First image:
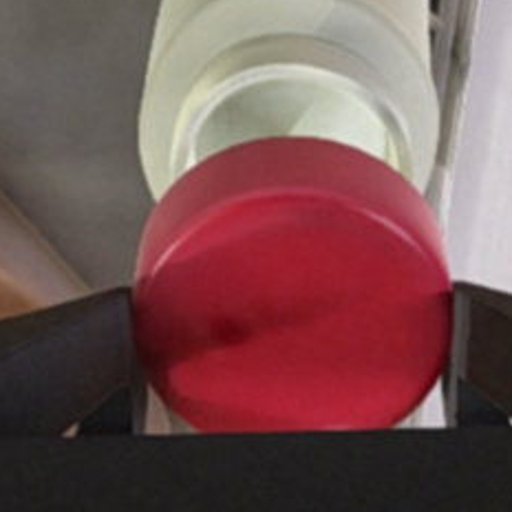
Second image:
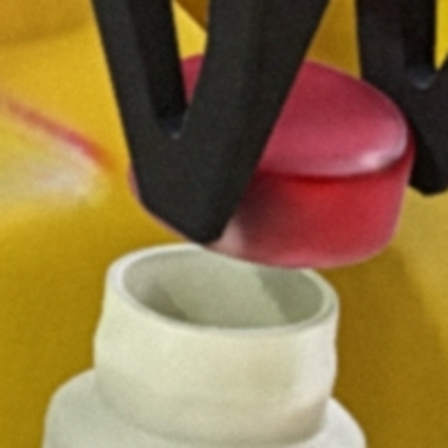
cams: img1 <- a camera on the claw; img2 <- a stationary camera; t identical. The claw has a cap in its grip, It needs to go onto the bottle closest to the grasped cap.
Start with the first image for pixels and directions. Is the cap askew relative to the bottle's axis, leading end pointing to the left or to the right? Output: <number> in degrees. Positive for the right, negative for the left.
0.9

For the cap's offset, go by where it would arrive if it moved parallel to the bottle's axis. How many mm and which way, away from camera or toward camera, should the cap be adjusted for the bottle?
6.5 mm toward the camera.

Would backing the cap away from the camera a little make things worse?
Yes

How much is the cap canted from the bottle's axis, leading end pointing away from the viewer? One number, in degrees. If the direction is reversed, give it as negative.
-8.9

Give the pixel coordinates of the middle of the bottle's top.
[292, 184]

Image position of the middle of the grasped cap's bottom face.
[294, 275]

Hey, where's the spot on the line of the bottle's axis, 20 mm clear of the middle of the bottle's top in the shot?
[295, 237]

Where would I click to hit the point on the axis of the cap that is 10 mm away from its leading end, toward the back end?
[294, 320]

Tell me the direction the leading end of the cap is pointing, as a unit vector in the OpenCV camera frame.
[-0.07, -0.57, 0.82]

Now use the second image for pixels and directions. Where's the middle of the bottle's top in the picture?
[222, 287]

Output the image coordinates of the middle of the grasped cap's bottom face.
[262, 197]

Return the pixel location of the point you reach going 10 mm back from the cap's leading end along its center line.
[276, 135]

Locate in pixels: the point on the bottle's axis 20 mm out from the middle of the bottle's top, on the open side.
[237, 156]

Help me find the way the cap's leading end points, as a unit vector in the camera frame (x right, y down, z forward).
[-0.13, 0.85, 0.52]

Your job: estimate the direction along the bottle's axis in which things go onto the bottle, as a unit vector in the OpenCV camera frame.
[-0.06, 0.92, 0.40]

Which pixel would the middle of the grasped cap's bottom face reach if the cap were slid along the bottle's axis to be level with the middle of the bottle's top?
[249, 304]

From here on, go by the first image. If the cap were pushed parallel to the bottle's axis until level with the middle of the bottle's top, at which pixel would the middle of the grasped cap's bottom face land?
[292, 229]

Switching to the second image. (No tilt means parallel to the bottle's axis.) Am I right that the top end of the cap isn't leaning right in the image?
No

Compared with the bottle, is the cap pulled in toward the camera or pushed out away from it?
Pulled in

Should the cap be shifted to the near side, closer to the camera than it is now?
No
